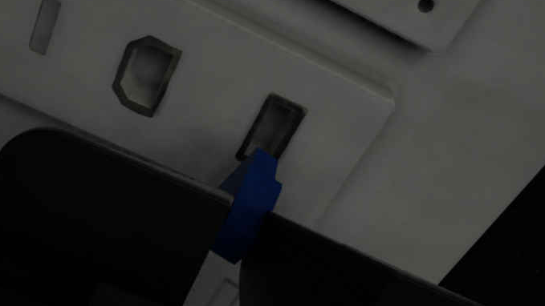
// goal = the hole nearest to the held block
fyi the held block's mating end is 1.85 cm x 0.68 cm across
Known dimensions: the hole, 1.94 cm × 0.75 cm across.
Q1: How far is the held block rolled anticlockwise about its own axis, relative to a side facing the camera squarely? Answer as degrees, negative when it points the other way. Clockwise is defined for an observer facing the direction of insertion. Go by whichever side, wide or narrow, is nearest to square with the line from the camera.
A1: -25
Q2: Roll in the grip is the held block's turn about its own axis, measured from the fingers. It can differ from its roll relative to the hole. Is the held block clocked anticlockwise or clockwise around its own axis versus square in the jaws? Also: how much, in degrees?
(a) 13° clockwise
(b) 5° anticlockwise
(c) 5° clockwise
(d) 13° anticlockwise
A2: a
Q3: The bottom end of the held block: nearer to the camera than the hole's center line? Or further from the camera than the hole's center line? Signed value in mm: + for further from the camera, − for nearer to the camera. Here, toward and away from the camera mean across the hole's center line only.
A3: 6.6
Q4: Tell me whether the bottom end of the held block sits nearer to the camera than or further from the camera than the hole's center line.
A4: further
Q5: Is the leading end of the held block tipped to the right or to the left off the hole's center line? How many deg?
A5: right, 1°
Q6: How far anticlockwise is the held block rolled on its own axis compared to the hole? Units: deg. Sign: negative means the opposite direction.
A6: -11
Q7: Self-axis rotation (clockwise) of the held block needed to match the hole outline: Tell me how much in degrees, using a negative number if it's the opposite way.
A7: -11
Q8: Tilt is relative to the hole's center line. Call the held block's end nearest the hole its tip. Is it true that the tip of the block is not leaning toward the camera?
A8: No
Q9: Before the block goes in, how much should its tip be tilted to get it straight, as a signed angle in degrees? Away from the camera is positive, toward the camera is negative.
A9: +4°
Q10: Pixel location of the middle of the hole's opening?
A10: [270, 134]
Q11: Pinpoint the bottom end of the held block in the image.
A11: [247, 174]
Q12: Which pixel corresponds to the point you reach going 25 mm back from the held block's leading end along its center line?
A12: [230, 240]
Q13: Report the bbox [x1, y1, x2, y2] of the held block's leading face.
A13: [217, 146, 278, 201]
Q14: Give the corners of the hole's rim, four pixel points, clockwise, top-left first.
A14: [273, 101], [298, 113], [266, 166], [242, 155]
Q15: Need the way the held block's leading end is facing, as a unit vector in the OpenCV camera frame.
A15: [0.10, -0.58, 0.81]
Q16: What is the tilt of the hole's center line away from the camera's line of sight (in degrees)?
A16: 31°
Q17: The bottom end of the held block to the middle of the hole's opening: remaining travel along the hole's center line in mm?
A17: 11.3 mm
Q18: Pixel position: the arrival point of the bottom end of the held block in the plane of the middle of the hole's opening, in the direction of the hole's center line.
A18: [252, 151]
